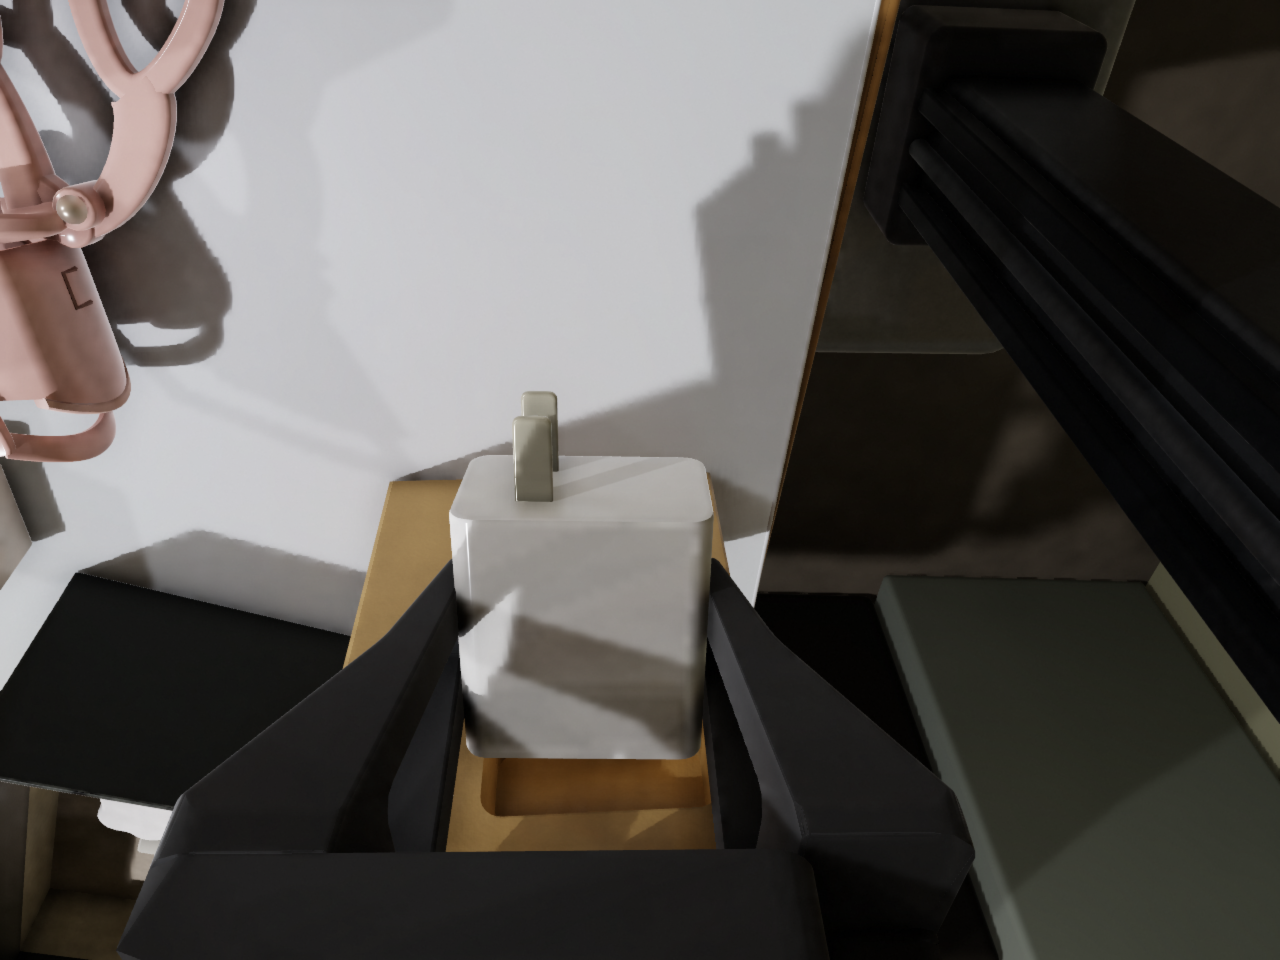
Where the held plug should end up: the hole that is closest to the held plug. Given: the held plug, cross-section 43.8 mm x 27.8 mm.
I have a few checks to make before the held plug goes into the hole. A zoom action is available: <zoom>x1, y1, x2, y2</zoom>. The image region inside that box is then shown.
<zoom>390, 220, 1130, 960</zoom>
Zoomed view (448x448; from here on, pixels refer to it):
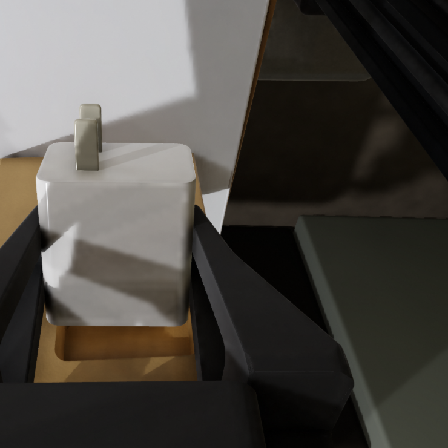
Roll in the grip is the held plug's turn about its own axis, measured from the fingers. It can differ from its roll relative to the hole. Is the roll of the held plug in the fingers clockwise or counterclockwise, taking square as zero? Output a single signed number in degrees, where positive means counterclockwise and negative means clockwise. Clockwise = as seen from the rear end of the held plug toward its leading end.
-2
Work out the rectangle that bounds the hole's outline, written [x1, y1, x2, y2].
[53, 278, 200, 361]
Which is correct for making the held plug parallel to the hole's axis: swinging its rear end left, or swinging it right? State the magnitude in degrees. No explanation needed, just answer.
Left, 1°
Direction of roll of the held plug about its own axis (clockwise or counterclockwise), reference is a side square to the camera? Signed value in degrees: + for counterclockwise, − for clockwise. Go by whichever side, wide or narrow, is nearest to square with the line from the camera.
-3
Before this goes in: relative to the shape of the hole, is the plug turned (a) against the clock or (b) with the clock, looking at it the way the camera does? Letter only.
b
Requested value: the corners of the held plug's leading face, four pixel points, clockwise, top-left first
(57, 272), (183, 273), (189, 328), (44, 326)
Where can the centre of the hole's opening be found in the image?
(126, 317)
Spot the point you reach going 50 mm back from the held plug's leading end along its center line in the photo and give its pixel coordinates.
(117, 158)
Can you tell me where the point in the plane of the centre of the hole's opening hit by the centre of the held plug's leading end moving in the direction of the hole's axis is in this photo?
(119, 322)
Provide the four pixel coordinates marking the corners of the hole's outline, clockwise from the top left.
(60, 283), (189, 278), (200, 354), (53, 361)
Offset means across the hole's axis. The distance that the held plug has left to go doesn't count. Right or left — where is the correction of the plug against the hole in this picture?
Right
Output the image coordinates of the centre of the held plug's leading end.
(118, 298)
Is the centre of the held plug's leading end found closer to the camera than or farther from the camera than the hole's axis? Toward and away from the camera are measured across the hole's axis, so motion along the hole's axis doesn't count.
Closer
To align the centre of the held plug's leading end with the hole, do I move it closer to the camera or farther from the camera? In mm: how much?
Farther, 2.0 mm
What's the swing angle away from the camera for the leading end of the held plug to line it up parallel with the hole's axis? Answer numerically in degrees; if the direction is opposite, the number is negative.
14
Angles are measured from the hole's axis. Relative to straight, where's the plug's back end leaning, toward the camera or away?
It's leaning away from the camera.
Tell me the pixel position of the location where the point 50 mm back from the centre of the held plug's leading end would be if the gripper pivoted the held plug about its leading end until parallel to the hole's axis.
(114, 181)
